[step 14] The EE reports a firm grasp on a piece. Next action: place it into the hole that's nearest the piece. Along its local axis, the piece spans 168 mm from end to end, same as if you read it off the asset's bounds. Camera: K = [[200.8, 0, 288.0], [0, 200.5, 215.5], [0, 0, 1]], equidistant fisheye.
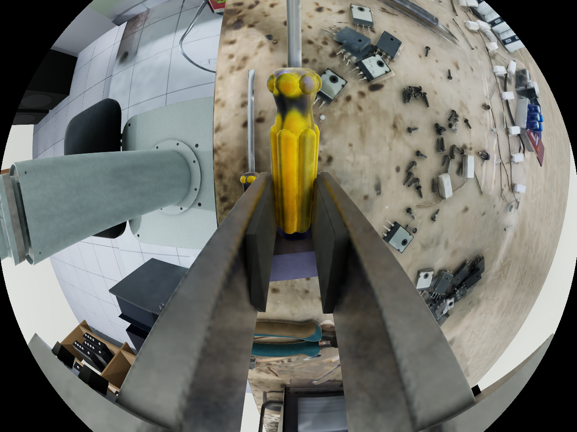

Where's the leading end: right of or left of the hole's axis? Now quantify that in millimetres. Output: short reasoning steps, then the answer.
Leading end at [293, 224], hole at [295, 227]
Gap along the axis ≈ 3.7 mm
Pushed straight in, it lands at [294, 229]
Its miss has a component of 1.4 px left
Scale that way ≈ 1.94 px/mm
Offset = 1.4 / 1.94 = 0.7 mm
So: left, 0.7 mm
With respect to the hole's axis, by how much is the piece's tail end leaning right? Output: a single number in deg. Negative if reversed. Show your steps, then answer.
Leading end at [293, 224]
50 mm back along its center line: [294, 123]
If it were straight, that would be at [292, 121]
The difference has a component of 1.9 px right
At about 2.69 px/mm, that's 1.9 / 2.69 = 0.7 mm
Its tail end leans asin(0.7 / 50) = 1° that way, so its leading end points left
So: 1
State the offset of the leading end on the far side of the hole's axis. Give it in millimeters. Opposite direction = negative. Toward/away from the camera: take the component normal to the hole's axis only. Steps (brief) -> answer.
Leading end at [293, 224], hole at [295, 227]
Gap along the axis ≈ 3.7 mm
Pushed straight in, it lands at [294, 229]
Its miss has a component of 2.1 px toward the camera
Scale that way ≈ 1.24 px/mm
Offset = 2.1 / 1.24 = 1.7 mm
So: -1.7
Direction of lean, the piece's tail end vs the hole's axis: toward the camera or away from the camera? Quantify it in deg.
toward, 5 degrees
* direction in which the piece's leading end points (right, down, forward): [0.01, 0.76, 0.65]
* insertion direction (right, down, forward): [0.02, 0.81, 0.59]
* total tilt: 5 degrees
